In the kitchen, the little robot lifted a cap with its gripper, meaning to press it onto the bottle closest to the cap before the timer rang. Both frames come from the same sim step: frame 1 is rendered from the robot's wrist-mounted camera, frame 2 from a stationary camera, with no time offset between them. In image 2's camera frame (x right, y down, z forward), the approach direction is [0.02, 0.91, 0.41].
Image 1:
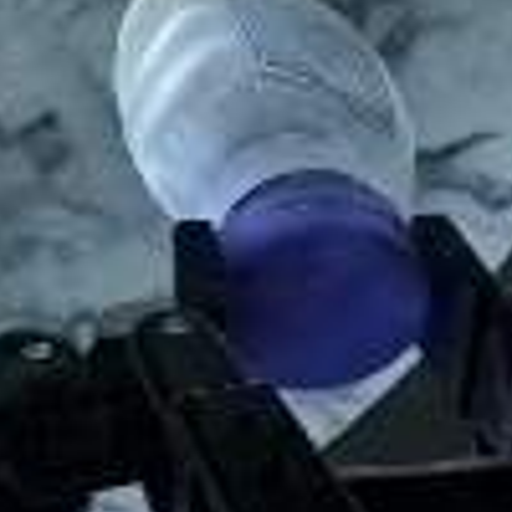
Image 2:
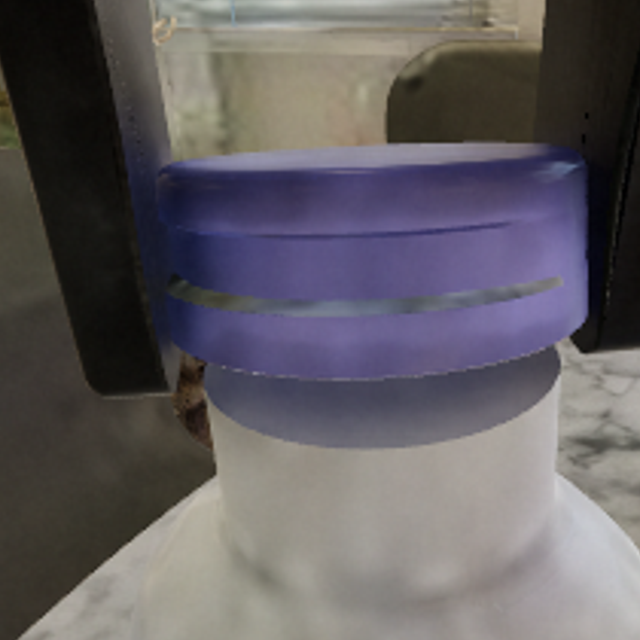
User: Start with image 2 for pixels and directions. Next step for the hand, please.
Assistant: Swing the cap's rear end 8 degrees toward the viewer, pivoting on its leading end. Then slide it straight on.

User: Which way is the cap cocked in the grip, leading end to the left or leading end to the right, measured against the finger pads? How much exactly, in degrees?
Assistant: 0 degrees

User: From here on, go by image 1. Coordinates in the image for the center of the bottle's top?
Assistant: [306, 251]

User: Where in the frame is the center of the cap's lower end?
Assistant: [310, 264]

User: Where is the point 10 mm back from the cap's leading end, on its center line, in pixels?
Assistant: [318, 302]

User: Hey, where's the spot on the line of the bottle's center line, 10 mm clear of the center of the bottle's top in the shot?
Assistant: [315, 282]

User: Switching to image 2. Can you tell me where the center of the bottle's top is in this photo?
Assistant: [381, 354]

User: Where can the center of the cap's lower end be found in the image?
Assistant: [380, 313]

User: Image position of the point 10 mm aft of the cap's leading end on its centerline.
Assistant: [374, 210]

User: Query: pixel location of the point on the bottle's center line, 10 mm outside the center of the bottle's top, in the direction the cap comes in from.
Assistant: [377, 258]

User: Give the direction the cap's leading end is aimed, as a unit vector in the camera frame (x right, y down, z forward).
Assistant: [0.04, 0.96, 0.28]

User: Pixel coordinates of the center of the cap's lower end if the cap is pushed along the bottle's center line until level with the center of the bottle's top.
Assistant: [382, 354]

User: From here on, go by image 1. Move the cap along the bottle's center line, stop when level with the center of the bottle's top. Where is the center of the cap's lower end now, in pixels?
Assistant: [306, 251]

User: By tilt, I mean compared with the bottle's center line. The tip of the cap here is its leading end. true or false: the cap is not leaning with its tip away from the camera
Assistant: true
